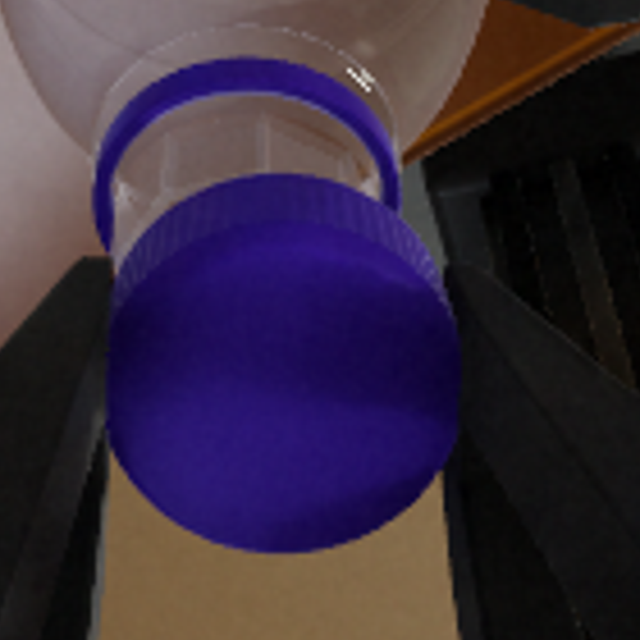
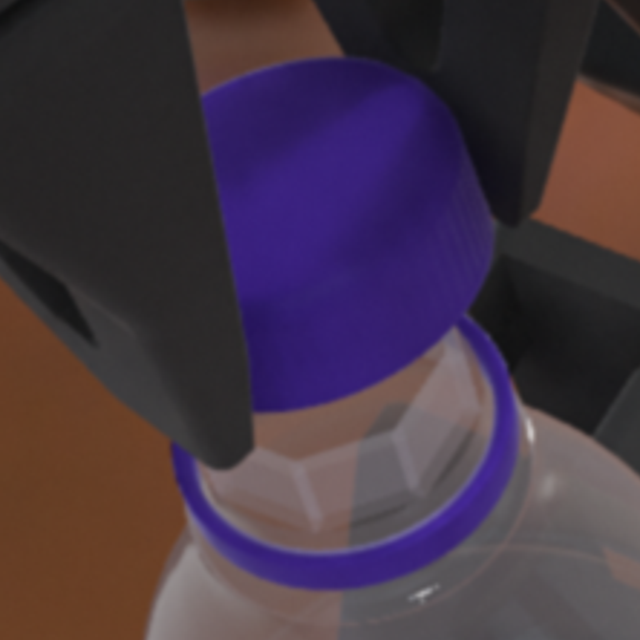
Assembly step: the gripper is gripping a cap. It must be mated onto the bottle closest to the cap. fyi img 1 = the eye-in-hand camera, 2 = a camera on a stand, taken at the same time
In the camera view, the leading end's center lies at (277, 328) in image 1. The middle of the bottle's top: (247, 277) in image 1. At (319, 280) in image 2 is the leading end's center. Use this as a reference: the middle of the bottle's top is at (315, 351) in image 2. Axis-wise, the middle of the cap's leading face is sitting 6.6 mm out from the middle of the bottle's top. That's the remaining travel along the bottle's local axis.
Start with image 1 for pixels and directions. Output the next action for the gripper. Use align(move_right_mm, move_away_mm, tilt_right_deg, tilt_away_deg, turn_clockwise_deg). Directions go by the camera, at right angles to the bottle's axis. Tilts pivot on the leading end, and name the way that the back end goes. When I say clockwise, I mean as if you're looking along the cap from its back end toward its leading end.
align(-2.5, 0.0, -1, 12, 0)
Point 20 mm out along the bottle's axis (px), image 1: (250, 446)
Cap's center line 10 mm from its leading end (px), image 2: (275, 189)
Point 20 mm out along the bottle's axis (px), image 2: (258, 192)
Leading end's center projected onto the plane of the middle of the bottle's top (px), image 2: (336, 330)
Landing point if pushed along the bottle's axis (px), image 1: (275, 276)

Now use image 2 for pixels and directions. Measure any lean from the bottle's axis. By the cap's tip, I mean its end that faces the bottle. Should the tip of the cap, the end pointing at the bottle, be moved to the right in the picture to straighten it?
No

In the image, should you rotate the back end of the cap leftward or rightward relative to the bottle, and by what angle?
Rightward, 5°
